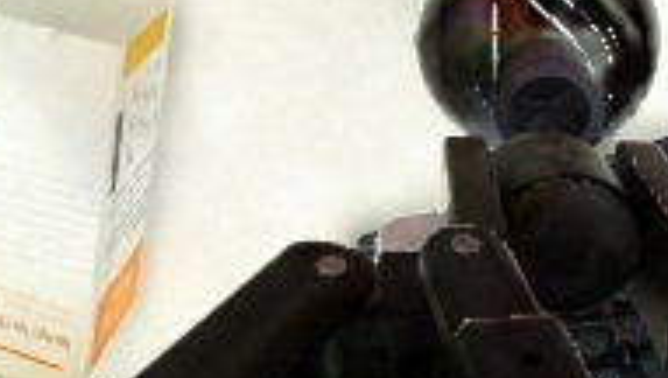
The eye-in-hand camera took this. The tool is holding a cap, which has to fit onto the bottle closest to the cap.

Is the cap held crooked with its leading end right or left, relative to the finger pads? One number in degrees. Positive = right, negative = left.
0
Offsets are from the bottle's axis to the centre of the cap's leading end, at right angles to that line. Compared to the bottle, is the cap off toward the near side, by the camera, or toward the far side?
Toward the far side, 7 mm.
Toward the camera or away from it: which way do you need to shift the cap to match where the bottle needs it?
Toward
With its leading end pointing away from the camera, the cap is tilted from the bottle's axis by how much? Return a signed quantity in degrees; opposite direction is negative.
5
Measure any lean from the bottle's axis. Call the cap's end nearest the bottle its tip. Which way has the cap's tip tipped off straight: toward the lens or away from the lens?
Away from the lens, by 5°.
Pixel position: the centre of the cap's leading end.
(541, 197)
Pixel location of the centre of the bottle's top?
(548, 113)
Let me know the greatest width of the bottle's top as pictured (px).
111 px
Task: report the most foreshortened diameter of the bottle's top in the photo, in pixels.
97 px
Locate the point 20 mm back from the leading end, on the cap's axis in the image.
(563, 247)
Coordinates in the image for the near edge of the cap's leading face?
(529, 130)
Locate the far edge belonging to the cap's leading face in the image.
(551, 261)
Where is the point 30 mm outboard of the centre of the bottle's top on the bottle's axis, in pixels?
(561, 187)
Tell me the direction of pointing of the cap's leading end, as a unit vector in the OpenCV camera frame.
[0.03, -0.27, 0.96]
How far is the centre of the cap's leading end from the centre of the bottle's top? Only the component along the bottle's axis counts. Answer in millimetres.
21 mm
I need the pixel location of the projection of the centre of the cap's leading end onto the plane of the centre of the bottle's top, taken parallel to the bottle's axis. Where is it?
(534, 145)
